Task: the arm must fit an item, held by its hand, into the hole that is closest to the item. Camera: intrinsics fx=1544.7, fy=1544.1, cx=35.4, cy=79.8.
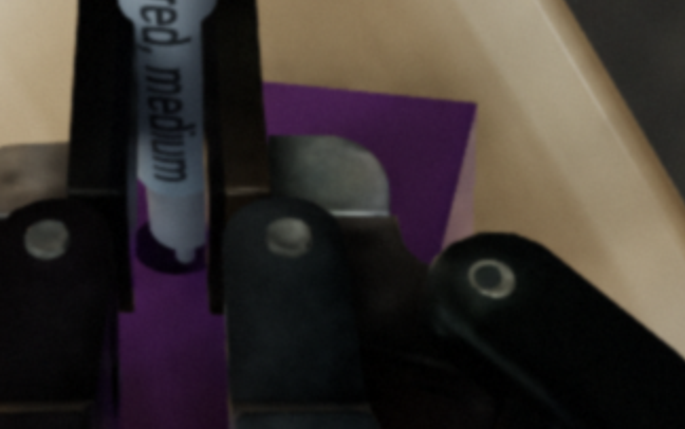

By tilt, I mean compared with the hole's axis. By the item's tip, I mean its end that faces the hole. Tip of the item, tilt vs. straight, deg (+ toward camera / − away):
-15°
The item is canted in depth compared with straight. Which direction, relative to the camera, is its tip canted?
Away from the camera
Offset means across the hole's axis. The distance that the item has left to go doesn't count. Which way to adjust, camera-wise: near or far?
Far.
